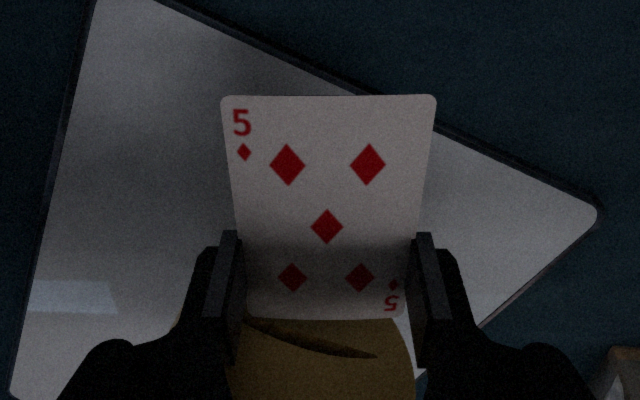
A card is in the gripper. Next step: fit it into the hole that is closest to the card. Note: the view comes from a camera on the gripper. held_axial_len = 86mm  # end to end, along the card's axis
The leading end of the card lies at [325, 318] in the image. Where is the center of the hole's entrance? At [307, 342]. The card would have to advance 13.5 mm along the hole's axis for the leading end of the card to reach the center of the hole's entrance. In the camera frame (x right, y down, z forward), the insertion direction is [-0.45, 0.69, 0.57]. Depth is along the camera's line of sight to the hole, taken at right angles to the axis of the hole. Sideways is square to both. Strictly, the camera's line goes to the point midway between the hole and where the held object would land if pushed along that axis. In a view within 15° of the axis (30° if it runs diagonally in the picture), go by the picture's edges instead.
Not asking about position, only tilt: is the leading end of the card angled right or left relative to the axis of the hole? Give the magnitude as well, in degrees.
Right, 23 degrees
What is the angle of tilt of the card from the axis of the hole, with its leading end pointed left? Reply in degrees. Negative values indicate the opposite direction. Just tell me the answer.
-23
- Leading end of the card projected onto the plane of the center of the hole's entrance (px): [309, 338]
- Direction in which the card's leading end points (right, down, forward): [0.00, 0.79, 0.61]
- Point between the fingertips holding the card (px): [326, 258]
